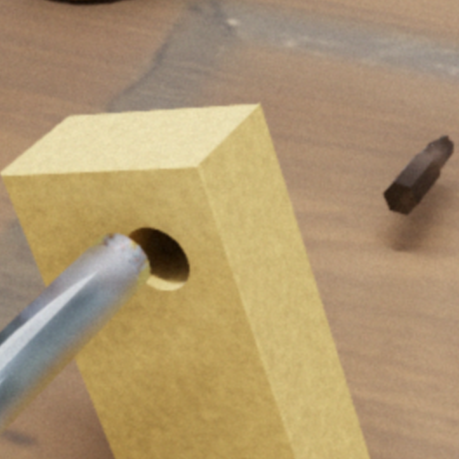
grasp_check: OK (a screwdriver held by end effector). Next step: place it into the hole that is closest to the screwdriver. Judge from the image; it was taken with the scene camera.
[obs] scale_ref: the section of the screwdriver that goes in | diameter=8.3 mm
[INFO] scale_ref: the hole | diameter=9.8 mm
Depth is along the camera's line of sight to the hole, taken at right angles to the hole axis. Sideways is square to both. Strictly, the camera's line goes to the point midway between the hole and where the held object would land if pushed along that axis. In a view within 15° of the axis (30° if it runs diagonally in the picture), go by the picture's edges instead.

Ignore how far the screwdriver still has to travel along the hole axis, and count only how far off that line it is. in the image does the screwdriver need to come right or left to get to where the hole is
right
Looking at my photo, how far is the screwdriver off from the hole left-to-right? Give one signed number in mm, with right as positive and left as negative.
-3 mm
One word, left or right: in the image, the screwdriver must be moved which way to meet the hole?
right
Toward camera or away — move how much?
2 mm away from the camera.
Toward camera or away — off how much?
2 mm toward the camera.
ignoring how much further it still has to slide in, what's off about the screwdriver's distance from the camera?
it's too close
